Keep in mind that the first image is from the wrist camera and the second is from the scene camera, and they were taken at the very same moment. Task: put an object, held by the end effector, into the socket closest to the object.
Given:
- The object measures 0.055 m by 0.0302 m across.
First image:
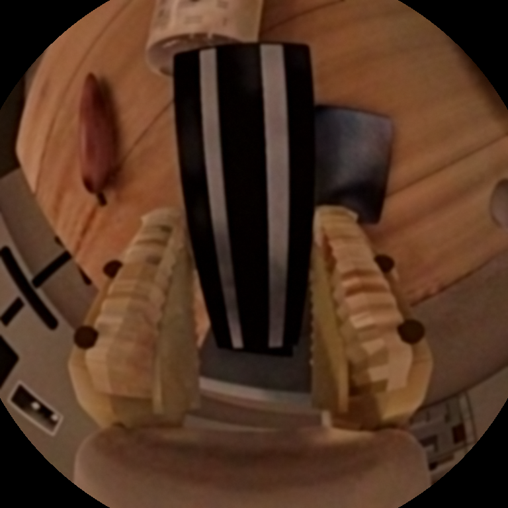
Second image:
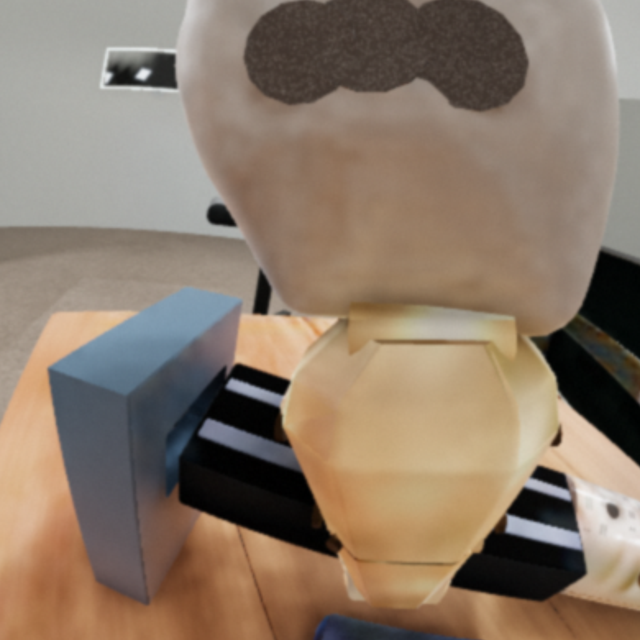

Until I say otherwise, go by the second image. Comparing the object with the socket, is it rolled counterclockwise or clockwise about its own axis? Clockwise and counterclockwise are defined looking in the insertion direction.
Counterclockwise
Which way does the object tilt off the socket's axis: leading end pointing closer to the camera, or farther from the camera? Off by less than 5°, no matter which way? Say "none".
none
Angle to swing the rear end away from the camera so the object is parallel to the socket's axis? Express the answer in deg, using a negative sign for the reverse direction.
-3
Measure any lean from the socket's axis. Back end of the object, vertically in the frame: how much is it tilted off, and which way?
3°, down
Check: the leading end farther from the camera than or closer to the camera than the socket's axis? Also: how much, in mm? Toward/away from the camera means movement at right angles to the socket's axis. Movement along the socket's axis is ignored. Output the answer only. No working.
0.0 mm
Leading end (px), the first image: (257, 332)
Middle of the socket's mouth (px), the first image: (257, 335)
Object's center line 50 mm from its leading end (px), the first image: (254, 276)
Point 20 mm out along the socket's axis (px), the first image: (256, 318)
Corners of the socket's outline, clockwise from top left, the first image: (226, 315), (296, 322), (294, 357), (215, 346)
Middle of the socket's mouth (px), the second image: (198, 426)
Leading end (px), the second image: (207, 428)
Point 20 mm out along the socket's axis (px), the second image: (246, 441)
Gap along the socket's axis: 3.7 mm
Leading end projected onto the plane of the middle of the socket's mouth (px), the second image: (198, 426)
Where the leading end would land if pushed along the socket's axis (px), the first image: (257, 335)
